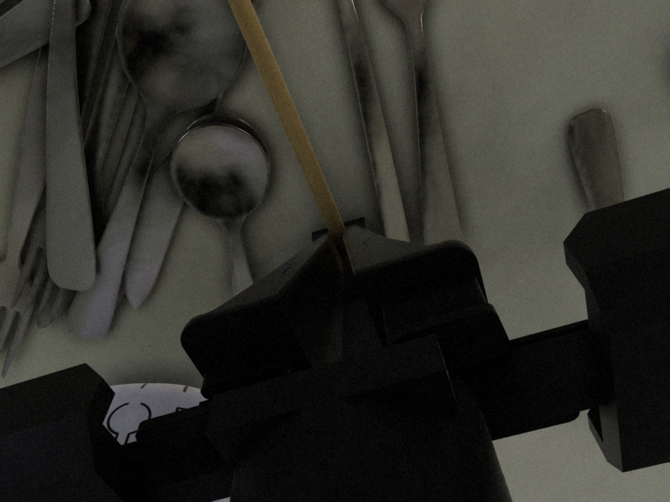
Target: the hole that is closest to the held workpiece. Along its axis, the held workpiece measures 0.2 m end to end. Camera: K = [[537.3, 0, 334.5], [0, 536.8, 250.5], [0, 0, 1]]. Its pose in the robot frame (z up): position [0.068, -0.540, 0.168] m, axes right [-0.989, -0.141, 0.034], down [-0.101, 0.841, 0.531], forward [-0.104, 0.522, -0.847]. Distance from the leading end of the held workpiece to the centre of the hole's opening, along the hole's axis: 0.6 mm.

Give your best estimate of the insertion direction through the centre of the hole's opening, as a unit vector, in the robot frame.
[-0.45, 0.90, 0.00]

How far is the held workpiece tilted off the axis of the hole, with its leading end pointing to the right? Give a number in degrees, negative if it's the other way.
+2

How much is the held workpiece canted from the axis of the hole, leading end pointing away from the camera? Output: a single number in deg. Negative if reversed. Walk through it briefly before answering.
If it were straight, the held workpiece would be seen about 57° from end-on
It's seen about 51° from end-on
Its tail end leans 57 - 51 = 6° nearer to the camera, so its leading end points further from the camera
Answer: +6

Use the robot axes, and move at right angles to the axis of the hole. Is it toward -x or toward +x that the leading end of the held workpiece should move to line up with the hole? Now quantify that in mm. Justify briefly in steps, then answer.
Move to the right ≈ 0.0 mm, along [-0.89, -0.44, -0.14]
Move further from the camera ≈ 1.7 mm, along [0.12, 0.06, -0.99]
x: 0.0 × -0.89 + 1.7 × 0.12 = 0.2 mm
Answer: +x, 0.2 mm

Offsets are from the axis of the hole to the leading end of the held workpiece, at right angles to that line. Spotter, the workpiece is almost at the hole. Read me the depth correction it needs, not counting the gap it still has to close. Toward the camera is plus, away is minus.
-1.7 mm

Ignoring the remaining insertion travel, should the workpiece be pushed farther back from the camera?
Yes.
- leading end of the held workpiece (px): (352, 266)
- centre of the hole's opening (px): (352, 265)
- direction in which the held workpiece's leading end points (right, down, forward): [0.32, 0.73, 0.60]
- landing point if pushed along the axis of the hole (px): (353, 267)
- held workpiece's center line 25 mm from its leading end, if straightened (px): (332, 213)
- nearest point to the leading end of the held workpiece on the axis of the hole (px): (352, 264)
